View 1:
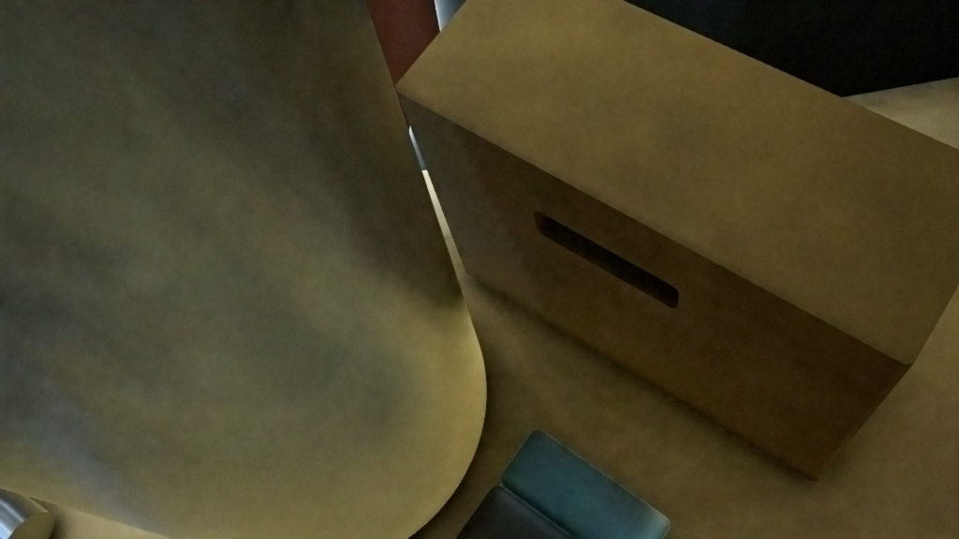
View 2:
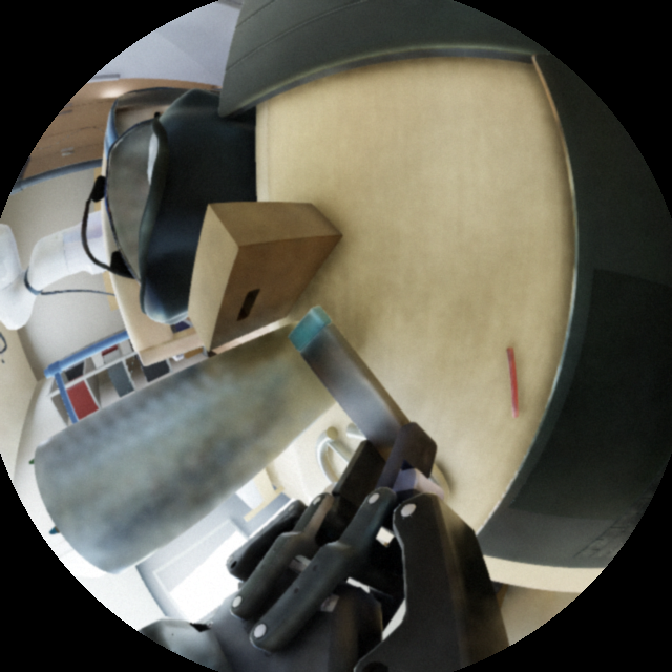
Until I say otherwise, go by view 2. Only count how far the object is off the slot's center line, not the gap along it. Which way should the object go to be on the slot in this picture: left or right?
left
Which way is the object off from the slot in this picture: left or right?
right
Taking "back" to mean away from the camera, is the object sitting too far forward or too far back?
too far forward
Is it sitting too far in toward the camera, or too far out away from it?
Too far in toward the camera
